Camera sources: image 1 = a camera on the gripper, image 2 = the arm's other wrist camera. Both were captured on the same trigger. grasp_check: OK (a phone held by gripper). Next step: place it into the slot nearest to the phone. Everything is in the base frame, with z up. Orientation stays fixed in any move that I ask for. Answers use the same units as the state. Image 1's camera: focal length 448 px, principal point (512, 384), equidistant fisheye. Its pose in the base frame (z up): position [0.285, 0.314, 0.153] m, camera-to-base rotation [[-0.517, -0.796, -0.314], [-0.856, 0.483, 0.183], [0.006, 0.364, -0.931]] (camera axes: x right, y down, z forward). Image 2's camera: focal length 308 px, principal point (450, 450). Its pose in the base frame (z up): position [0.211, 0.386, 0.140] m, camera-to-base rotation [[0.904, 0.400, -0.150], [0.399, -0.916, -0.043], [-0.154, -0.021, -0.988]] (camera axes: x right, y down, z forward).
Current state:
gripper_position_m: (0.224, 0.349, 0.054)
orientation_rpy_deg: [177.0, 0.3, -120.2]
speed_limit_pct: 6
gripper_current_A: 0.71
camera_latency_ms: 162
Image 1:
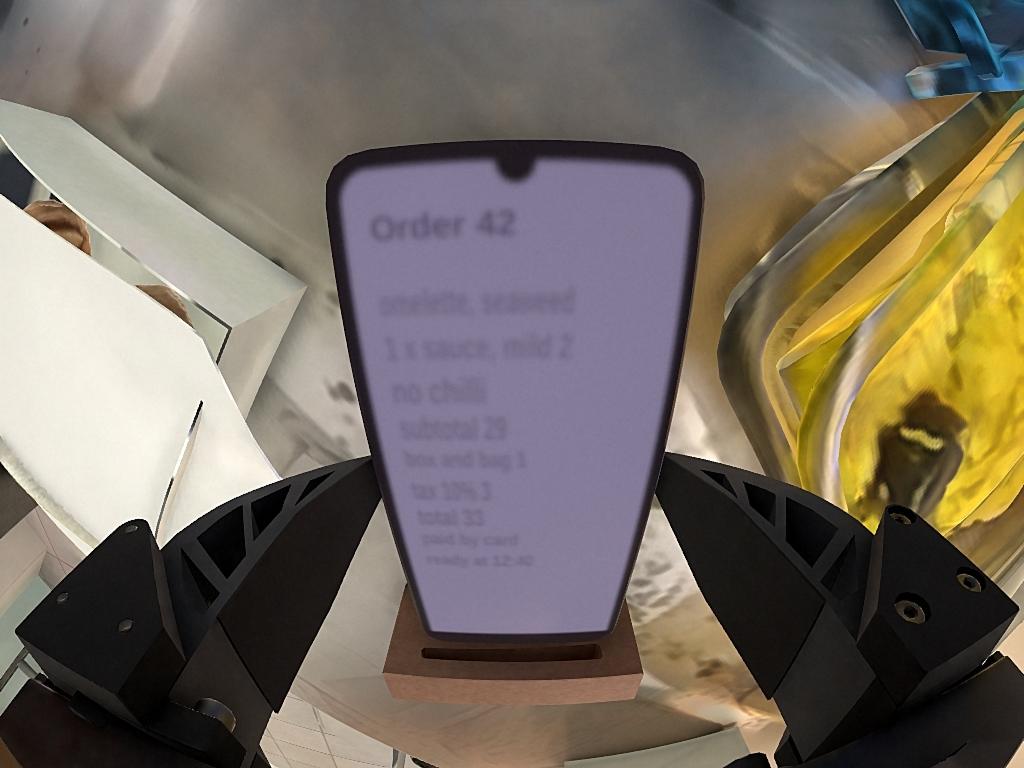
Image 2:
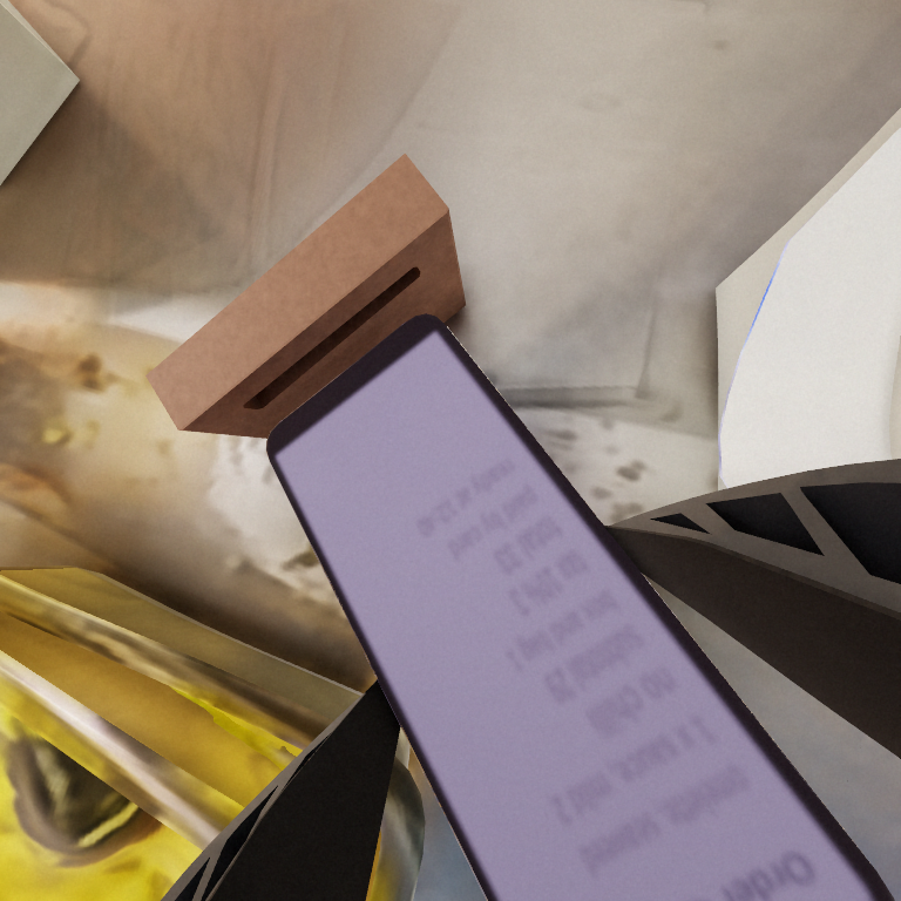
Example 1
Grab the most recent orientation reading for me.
[177.0, 0.3, -120.2]
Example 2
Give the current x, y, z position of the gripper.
(0.224, 0.349, 0.054)
